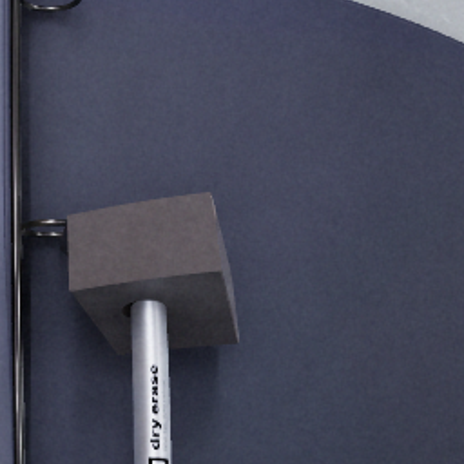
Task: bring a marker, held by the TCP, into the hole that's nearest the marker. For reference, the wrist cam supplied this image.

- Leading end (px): (148, 306)
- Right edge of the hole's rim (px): (162, 310)
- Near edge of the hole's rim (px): (141, 301)
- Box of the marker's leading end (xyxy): [130, 298, 165, 313]
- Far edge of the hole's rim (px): (142, 319)
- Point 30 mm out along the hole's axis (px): (146, 401)
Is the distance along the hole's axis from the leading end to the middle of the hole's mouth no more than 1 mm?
Yes
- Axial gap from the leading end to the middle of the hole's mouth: 0.8 mm
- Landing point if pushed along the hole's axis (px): (148, 303)
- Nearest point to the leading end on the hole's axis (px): (142, 312)
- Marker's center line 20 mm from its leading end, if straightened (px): (151, 366)
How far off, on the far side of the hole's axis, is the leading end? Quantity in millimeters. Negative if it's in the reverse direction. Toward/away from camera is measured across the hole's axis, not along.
-4.3
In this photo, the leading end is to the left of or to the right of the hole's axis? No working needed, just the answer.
Right
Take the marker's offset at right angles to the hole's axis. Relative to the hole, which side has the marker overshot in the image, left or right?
Right
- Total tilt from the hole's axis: 2°
